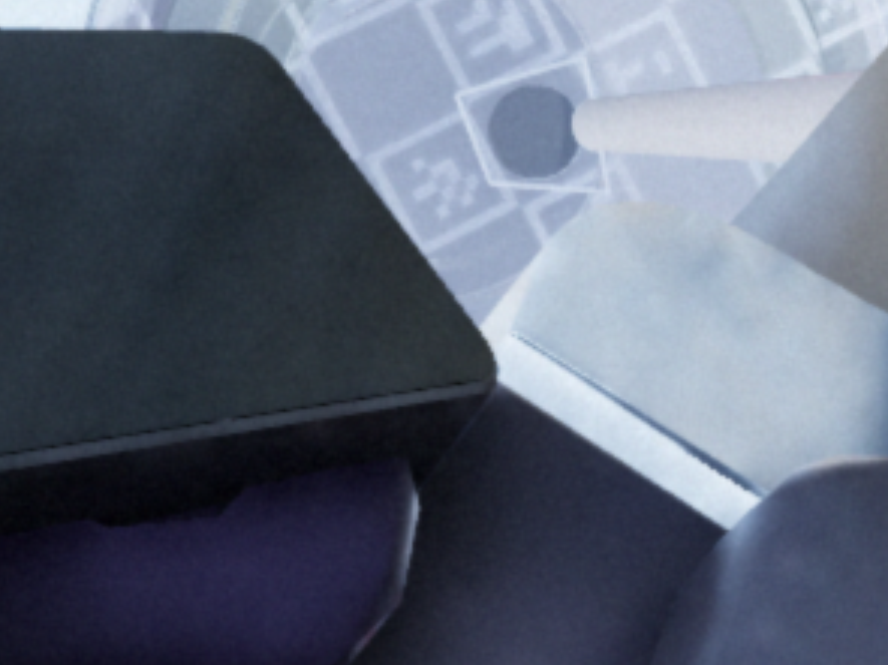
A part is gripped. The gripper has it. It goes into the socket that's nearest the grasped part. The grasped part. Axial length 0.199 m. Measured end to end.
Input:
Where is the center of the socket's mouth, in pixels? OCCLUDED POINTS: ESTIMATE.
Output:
(548, 129)
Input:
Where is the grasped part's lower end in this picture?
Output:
(599, 124)
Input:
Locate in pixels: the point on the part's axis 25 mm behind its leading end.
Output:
(639, 123)
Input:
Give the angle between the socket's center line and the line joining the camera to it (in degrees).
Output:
8
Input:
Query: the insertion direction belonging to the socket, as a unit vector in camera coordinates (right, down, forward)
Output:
[-0.29, -0.04, 0.96]
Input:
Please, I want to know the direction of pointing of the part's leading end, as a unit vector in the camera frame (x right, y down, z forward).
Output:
[-0.28, -0.04, 0.96]
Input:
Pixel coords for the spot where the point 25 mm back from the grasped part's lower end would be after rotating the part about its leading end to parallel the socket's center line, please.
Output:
(641, 124)
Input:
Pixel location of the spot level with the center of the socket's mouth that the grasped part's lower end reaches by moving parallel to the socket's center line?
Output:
(571, 123)
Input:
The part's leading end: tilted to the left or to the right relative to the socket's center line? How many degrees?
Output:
0 deg
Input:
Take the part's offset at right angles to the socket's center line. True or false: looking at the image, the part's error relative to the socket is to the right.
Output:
True
